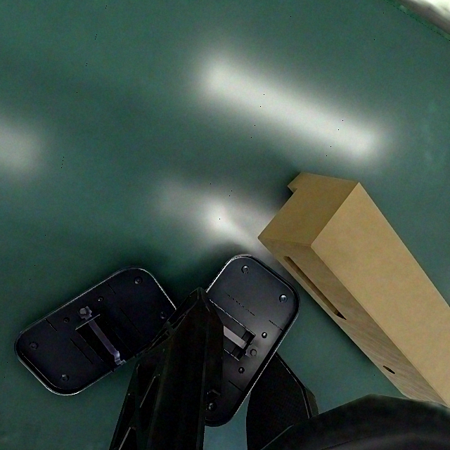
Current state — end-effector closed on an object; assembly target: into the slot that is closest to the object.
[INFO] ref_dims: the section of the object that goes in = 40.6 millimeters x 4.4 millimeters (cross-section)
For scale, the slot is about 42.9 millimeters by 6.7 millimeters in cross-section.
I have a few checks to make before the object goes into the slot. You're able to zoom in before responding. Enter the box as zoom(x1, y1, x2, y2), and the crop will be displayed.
zoom(200, 170, 390, 360)
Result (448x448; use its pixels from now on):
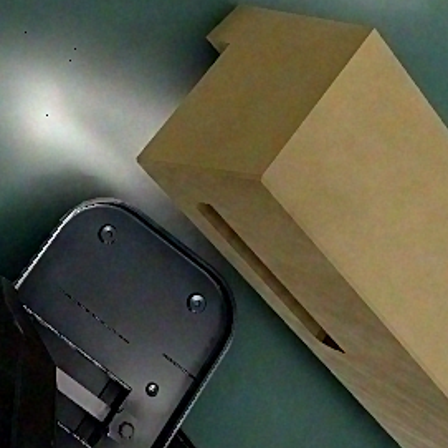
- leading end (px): (173, 238)
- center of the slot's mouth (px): (269, 278)
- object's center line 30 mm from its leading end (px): (86, 366)
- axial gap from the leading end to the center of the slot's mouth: 3 mm
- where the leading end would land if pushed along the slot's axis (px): (181, 228)
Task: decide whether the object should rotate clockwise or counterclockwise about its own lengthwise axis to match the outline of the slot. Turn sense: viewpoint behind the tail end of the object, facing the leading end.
clockwise
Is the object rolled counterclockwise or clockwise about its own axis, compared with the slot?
counterclockwise
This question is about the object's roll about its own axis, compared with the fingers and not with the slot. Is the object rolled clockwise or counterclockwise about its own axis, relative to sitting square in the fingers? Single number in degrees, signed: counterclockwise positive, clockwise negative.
20.1
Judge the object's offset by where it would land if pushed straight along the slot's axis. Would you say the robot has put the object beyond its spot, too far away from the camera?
Yes
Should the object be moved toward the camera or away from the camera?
toward the camera
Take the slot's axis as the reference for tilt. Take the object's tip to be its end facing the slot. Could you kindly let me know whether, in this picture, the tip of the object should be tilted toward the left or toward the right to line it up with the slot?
The tip should be tilted toward the right.
